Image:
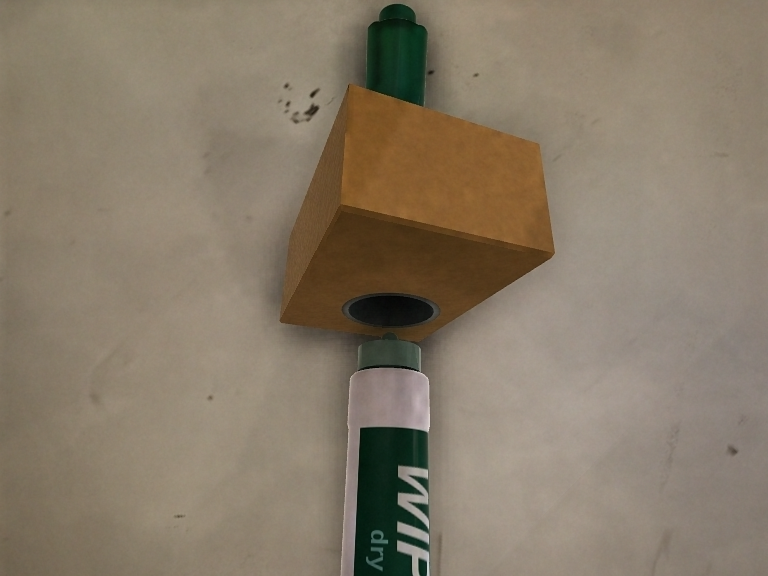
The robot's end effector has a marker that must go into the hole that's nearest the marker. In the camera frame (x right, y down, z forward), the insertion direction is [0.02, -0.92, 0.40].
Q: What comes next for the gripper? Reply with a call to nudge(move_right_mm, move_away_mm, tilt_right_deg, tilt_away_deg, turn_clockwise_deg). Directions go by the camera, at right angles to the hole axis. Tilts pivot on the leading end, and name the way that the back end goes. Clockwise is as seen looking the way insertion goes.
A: nudge(0.2, -9.3, 0, 1, 0)
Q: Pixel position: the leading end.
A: [389, 332]
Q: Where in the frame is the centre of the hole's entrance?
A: [390, 312]
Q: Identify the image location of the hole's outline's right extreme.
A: [433, 312]
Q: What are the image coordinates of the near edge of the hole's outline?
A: [391, 295]
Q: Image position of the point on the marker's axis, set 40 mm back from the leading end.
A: [385, 537]
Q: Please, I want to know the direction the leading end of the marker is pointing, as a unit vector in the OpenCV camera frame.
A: [0.02, -0.91, 0.42]
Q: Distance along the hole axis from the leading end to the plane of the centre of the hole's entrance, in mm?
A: 1.3 mm
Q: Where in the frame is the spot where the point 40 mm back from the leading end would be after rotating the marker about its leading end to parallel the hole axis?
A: [385, 537]
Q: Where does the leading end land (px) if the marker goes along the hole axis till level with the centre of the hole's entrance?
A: [389, 326]
